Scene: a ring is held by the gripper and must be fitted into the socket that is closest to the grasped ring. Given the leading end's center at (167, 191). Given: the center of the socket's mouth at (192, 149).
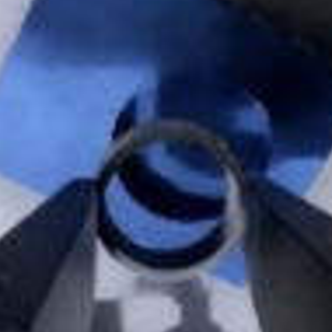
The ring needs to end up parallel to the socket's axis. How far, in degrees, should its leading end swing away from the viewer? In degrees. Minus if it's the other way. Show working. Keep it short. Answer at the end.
If it were straight, the ring would be seen about 22° from end-on
It's seen about 17° from end-on
Its rear end leans 22 - 17 = 5° toward the viewer, so its leading end points away from the viewer
=> -5
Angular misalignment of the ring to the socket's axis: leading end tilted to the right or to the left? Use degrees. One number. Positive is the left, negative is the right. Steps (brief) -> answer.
Leading end at (167, 191)
10 mm back along its center line: (171, 207)
If it were straight, that would be at (169, 213)
The difference has a component of 3.0 px to the right
At about 5.9 px/mm, that's 3.0 / 5.9 = 0.5 mm
Its rear end leans asin(0.5 / 10) = 3° that way, so its leading end points to the left
=> 3
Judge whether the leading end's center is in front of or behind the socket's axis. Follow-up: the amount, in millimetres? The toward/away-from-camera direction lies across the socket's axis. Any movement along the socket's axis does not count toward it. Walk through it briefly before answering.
Leading end at (167, 191), socket at (192, 149)
Gap along the axis ≈ 7.8 mm
Pushed straight in, it lands at (165, 176)
Its miss has a component of 21.6 px away from the viewer
Scale that way ≈ 4.83 px/mm
Offset = 21.6 / 4.83 = 4.5 mm
=> 4.5 mm behind
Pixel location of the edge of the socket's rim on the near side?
(178, 70)
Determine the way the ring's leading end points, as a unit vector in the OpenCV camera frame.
[-0.02, -0.20, 0.98]
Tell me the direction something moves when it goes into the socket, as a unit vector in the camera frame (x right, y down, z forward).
[0.01, -0.30, 0.95]
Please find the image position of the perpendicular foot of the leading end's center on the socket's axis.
(196, 162)
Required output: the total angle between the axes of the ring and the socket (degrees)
6
